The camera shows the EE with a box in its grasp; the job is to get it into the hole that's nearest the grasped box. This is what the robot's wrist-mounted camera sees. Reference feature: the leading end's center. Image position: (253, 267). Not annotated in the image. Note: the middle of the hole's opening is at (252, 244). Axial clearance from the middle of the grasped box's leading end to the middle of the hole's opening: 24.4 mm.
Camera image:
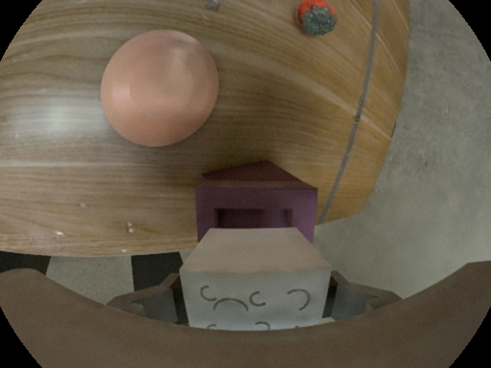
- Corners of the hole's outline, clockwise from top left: (213, 207), (292, 208), (286, 274), (216, 274)
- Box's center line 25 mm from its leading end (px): (254, 289)
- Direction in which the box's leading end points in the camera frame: [0.02, -0.04, 1.00]
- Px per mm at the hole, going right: 1.4
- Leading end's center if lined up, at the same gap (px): (253, 261)
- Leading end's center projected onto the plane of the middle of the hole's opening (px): (252, 249)
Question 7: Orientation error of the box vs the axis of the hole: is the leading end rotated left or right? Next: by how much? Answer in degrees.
0.0°
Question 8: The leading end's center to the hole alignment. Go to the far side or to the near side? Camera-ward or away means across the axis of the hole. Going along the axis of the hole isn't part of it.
Near side
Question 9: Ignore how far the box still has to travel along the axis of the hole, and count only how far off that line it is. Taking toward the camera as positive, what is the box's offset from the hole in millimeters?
-4.2 mm
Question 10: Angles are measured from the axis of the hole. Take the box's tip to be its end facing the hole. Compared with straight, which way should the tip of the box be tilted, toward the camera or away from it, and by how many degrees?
Toward the camera, 5.7°
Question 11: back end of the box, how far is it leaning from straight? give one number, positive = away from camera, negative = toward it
-5.7°
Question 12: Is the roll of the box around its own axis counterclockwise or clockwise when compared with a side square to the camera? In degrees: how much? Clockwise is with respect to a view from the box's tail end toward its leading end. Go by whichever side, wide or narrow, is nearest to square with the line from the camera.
2.3° clockwise
